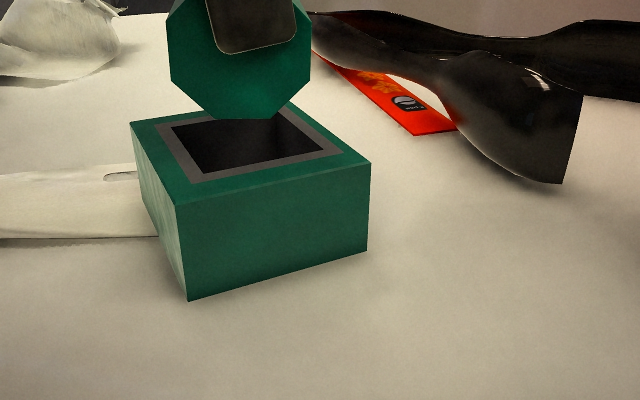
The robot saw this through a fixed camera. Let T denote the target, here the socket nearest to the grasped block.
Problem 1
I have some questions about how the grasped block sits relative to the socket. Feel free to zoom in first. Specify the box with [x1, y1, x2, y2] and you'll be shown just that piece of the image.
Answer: [130, 0, 440, 310]
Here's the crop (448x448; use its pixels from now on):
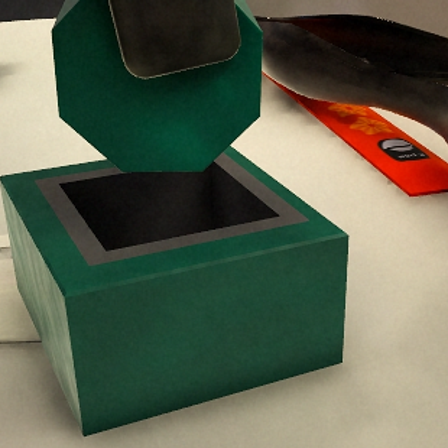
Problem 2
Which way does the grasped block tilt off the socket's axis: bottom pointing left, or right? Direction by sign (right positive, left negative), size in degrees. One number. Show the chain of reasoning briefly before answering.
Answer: Bottom at (161,139)
10 mm back along its center line: (160,95)
If it were straight, that would be at (158,95)
The difference has a component of 1.7 px right
At about 4.64 px/mm, that's 1.7 / 4.64 = 0.4 mm
Its back end leans asin(0.4 / 10) = 2° that way, so its bottom points left
So: -2
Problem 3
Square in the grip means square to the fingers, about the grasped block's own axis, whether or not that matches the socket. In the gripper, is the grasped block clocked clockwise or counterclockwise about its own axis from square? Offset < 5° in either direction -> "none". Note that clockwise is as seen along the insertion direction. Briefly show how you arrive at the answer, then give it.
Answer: Across its bottom, its midline runs from (117,140) to (204,139)
Square in the fingers, that would run from (117,141) to (203,137)
So it's rolled about 7° clockwise
So: clockwise
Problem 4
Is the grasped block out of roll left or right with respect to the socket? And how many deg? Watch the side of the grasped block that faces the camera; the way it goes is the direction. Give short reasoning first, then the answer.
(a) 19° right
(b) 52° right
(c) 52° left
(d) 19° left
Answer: Across its bottom, its midline runs from (117,140) to (204,139)
Matched to the socket, that would run from (119,144) to (201,135)
So it's rolled about 19° left
So: d
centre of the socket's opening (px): (164,199)
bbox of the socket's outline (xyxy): [58, 158, 280, 251]
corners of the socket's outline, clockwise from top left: (58,183), (210,158), (280,216), (105,251)
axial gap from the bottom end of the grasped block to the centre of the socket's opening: 14.5 mm
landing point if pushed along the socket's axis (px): (165,200)
